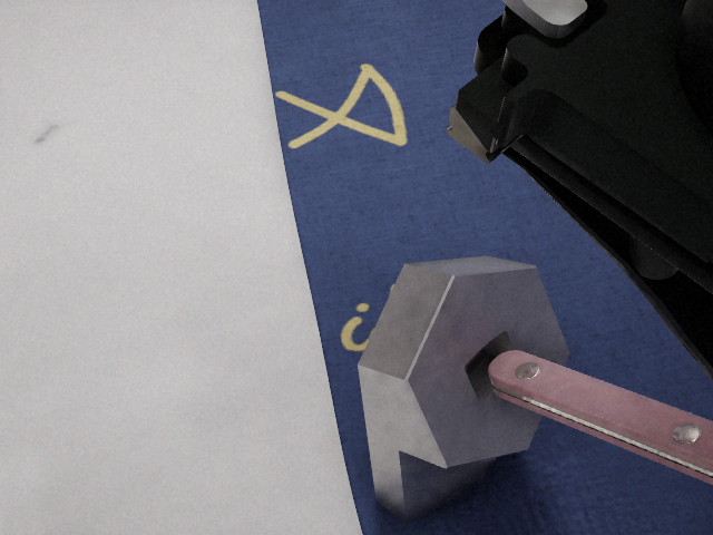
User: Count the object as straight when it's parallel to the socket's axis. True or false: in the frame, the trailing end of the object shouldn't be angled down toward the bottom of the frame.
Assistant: True
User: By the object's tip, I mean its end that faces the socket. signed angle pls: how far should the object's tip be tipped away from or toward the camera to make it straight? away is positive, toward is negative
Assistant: +6°
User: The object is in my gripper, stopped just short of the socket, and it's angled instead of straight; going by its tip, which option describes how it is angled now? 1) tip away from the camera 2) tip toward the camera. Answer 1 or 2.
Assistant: 2
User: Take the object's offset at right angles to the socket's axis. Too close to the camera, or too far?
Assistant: Too far.
